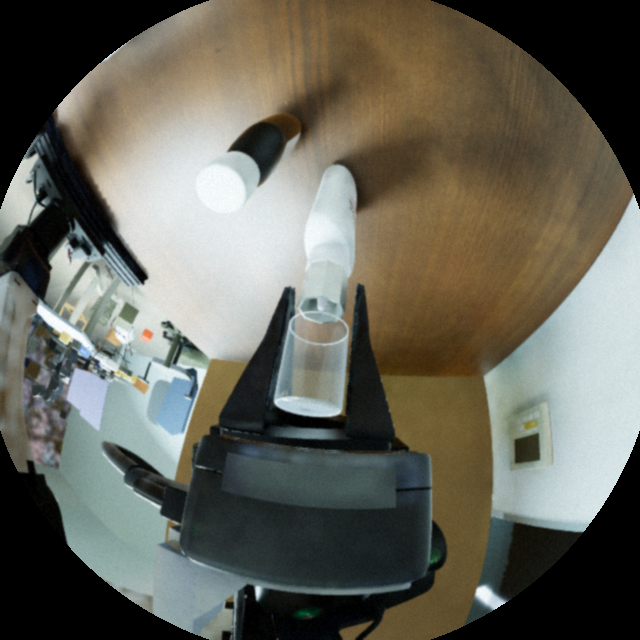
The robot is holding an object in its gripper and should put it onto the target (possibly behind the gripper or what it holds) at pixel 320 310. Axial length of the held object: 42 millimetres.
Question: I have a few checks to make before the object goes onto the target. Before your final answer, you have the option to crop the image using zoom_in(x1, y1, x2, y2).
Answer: zoom_in(250, 260, 430, 440)
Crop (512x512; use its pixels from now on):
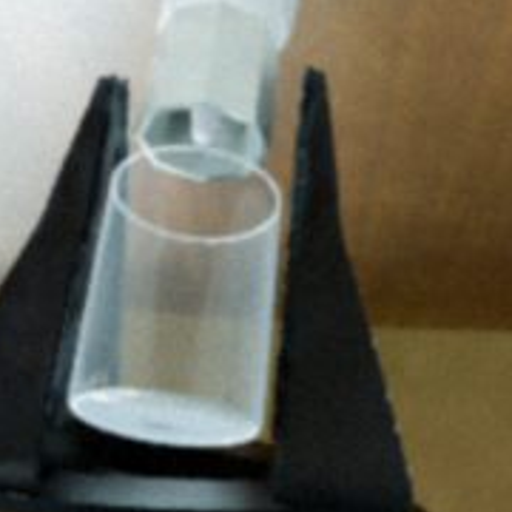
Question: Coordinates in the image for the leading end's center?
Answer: [195, 197]
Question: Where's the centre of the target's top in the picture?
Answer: [201, 144]
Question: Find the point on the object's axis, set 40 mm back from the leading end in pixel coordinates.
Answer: [165, 414]
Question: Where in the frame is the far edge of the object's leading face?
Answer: [189, 238]
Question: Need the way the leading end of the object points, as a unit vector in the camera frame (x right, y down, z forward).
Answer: [0.12, -0.81, 0.57]
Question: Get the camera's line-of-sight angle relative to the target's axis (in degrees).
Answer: 55°
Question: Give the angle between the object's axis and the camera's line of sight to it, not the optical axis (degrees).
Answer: 57°
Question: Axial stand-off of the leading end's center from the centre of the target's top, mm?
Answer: 10 mm
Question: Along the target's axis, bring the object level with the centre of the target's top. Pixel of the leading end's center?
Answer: [202, 151]
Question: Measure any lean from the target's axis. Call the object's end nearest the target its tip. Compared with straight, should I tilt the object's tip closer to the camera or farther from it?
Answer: Closer to the camera.
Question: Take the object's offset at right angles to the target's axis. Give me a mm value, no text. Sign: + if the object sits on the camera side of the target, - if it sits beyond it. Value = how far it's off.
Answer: -2
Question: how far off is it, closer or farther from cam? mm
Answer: farther, 2 mm
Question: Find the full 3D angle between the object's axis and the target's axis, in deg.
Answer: 3°
